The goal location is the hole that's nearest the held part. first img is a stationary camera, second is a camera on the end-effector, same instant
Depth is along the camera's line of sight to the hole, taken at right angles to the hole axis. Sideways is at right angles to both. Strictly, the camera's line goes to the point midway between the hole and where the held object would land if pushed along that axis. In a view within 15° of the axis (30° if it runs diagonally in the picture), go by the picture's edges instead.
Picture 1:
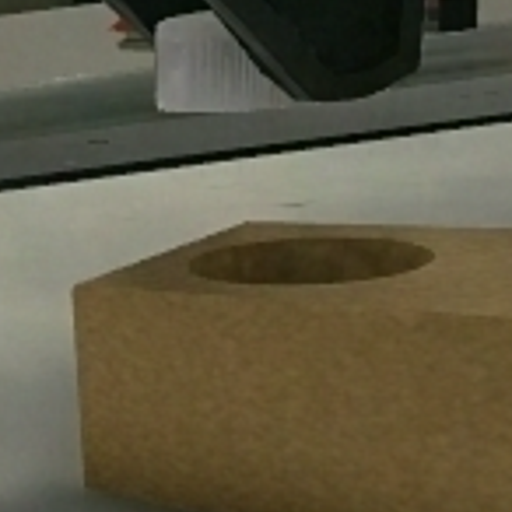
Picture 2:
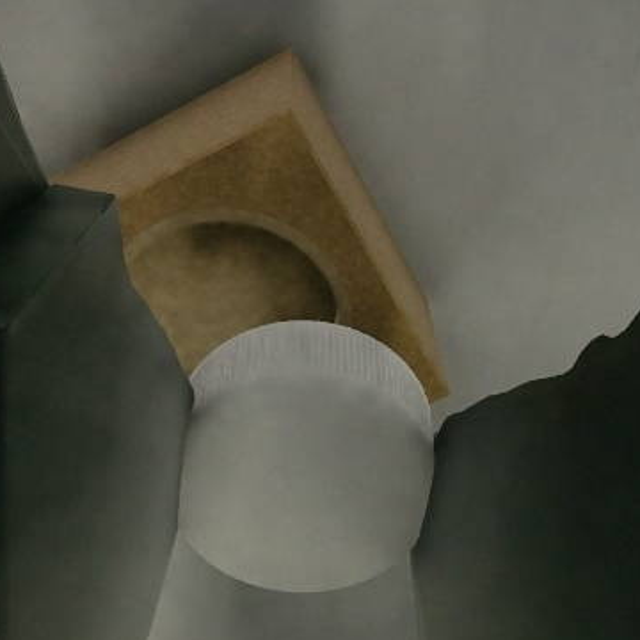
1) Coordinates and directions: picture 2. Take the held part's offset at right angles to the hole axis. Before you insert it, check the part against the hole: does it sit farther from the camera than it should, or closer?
Farther
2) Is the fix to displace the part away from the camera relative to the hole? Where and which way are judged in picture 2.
No
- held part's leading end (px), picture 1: (269, 96)
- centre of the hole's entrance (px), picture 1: (305, 259)
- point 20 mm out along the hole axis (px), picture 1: (303, 100)
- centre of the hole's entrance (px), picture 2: (225, 326)
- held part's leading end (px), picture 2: (303, 431)
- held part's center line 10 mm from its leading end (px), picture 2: (302, 488)
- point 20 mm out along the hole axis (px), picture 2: (213, 416)
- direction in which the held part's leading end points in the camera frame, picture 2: [0.00, -0.50, 0.87]
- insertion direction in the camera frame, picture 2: [-0.02, -0.50, 0.87]
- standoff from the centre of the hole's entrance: 20 mm
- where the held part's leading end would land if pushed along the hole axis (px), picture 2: (303, 340)
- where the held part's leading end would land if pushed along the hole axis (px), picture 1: (272, 246)
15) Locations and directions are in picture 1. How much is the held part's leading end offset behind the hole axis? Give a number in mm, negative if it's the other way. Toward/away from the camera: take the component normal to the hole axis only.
9
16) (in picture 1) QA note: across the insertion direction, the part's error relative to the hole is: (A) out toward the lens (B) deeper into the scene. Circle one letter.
B
